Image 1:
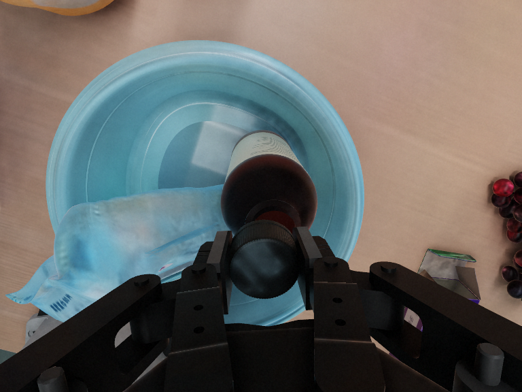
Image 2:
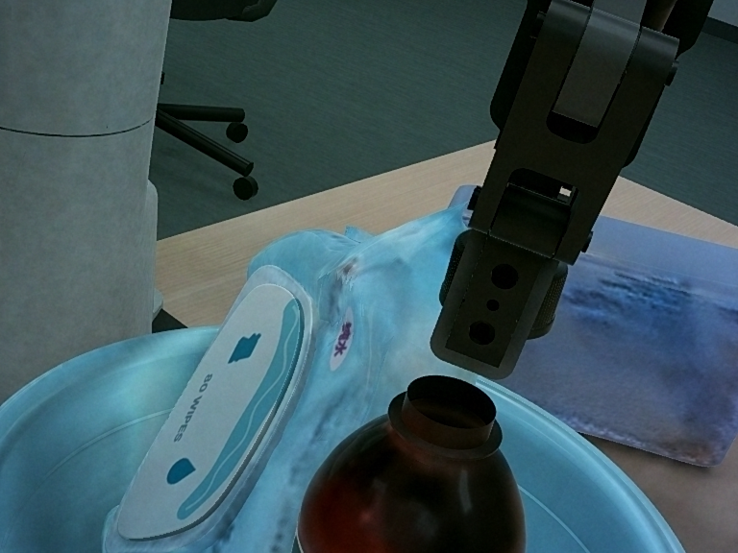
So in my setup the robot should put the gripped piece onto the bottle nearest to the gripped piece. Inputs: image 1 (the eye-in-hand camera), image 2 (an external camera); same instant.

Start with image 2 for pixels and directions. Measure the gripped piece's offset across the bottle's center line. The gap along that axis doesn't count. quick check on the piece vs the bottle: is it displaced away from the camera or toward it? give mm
away from the camera, 6.5 mm

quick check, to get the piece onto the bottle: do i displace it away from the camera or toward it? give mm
toward the camera, 6.5 mm

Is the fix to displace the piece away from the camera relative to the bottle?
No

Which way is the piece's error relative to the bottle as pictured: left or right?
Right

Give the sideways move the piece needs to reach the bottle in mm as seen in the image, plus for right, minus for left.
-4.0 mm

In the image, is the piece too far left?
No
